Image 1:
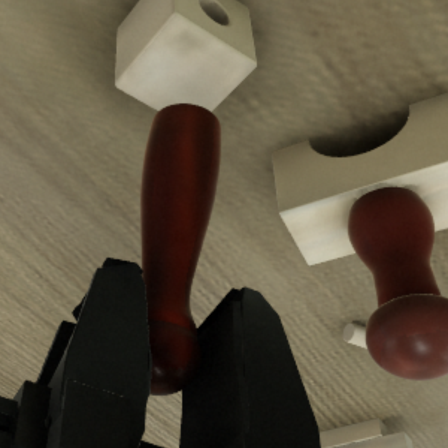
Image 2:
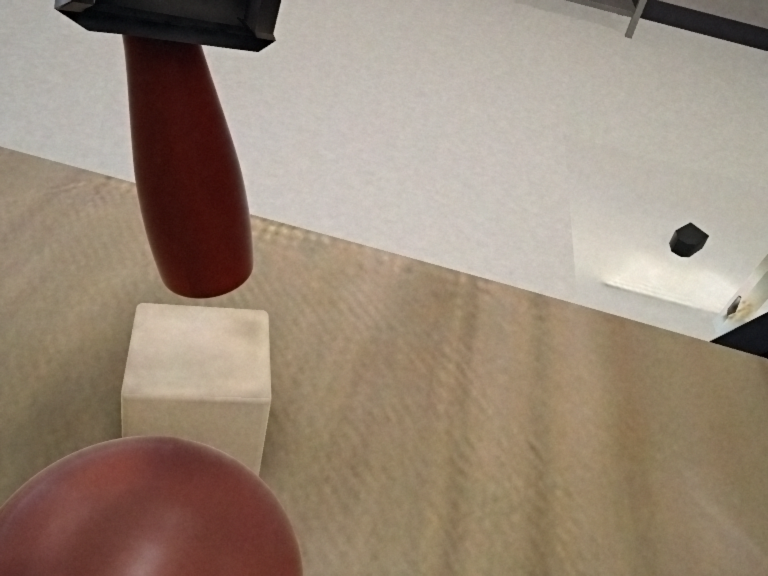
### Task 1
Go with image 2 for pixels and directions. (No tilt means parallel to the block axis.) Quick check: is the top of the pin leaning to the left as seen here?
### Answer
Yes.
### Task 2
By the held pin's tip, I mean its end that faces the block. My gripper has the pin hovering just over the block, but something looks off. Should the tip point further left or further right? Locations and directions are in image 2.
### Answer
Further left.
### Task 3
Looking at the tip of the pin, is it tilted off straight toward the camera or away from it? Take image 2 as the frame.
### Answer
Away
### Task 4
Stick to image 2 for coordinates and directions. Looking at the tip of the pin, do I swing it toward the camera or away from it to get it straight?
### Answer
Toward
